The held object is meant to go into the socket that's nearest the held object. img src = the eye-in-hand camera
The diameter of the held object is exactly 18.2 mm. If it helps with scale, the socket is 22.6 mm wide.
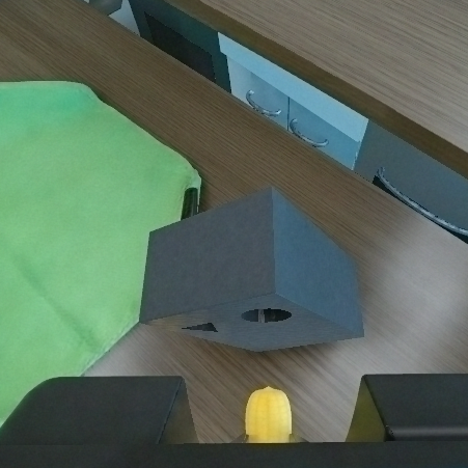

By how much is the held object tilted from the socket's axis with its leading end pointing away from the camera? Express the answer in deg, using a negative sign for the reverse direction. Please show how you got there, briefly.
If it were straight, the held object would be seen about 85° from end-on
It's seen about 97° from end-on
Its back end leans 97 - 85 = 12° away from the camera, so its leading end points towards the camera
Answer: -12
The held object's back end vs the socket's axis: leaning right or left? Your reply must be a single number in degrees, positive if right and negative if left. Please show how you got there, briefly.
Leading end at (268, 386)
20 mm back along its center line: (268, 440)
If it were straight, that would be at (269, 442)
The difference has a component of 0.7 px left
At about 2.6 px/mm, that's 0.7 / 2.6 = 0.3 mm
Its back end leans asin(0.3 / 20) = 1° that way, so its leading end points right
Answer: -1
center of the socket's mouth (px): (266, 315)
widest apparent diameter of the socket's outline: 51 px
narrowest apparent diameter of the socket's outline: 14 px
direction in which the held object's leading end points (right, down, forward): [-0.01, -0.97, 0.23]
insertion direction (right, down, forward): [-0.03, -0.90, 0.43]
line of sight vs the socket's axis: 75 deg
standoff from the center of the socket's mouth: 29.5 mm
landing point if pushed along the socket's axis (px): (266, 314)
